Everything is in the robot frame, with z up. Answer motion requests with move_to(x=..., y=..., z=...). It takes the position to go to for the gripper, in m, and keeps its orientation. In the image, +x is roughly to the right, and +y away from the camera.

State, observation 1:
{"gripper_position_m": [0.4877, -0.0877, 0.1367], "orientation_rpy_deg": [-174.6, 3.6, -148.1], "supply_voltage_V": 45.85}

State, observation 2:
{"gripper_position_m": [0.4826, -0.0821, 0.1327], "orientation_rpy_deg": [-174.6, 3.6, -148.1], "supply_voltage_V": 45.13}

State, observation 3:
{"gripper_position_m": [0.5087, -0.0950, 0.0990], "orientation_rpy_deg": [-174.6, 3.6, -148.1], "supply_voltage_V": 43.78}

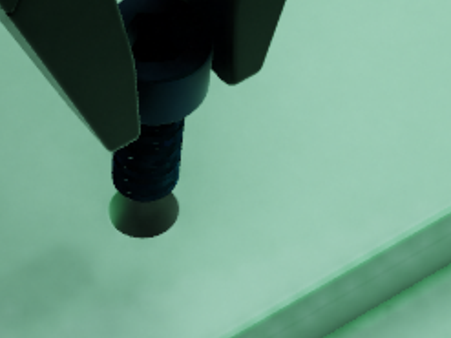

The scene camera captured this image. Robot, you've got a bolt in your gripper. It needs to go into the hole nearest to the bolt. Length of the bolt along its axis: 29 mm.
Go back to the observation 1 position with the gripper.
move_to(x=0.4877, y=-0.0877, z=0.1367)
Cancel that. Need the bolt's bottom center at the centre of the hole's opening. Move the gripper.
move_to(x=0.5081, y=-0.0908, z=0.0868)
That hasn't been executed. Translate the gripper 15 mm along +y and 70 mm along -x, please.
move_to(x=0.4387, y=-0.0800, z=0.0990)
